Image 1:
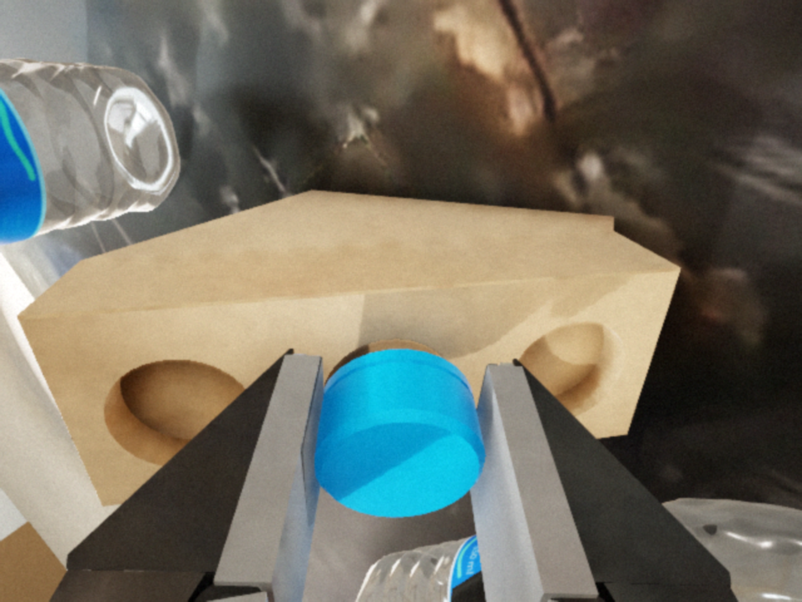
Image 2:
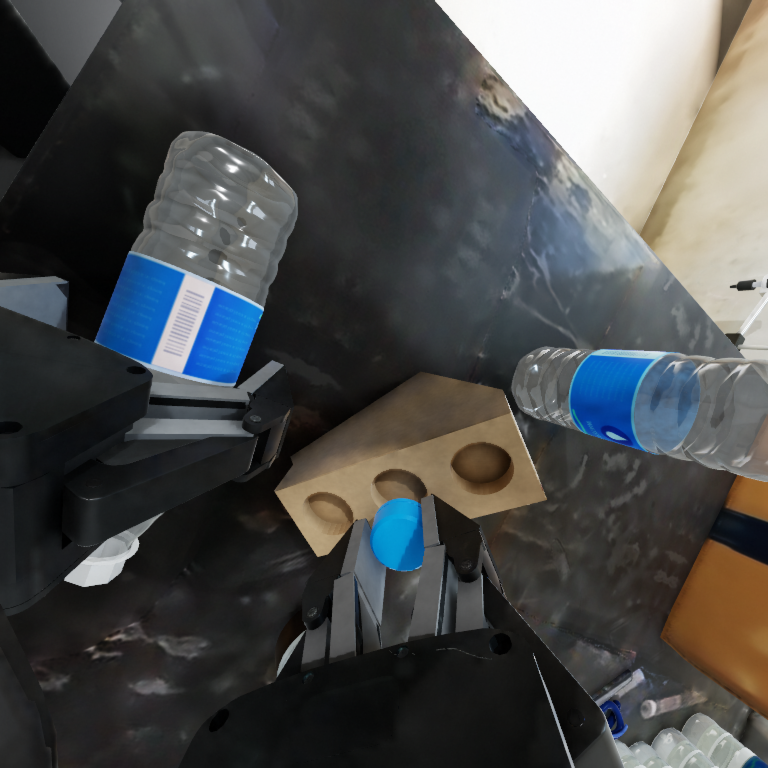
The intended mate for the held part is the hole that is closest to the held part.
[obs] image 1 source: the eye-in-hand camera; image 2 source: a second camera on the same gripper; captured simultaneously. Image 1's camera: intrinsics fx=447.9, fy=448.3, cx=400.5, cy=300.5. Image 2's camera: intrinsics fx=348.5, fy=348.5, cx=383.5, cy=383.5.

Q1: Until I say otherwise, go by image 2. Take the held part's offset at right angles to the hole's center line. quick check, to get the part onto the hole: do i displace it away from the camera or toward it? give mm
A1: toward the camera, 7.1 mm

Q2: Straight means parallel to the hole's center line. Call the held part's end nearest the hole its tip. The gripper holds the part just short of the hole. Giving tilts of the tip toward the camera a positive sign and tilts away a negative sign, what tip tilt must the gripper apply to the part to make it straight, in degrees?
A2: +10°

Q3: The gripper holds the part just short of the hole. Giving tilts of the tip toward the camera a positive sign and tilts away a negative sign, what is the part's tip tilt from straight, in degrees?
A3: -10°

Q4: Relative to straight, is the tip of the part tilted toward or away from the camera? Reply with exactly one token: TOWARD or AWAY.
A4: AWAY

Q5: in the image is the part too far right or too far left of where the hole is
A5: too far right

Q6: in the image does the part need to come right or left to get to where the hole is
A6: left

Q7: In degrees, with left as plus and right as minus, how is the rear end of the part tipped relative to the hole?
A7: -2°

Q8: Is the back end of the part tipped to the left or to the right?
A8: right

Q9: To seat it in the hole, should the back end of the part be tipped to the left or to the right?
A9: left
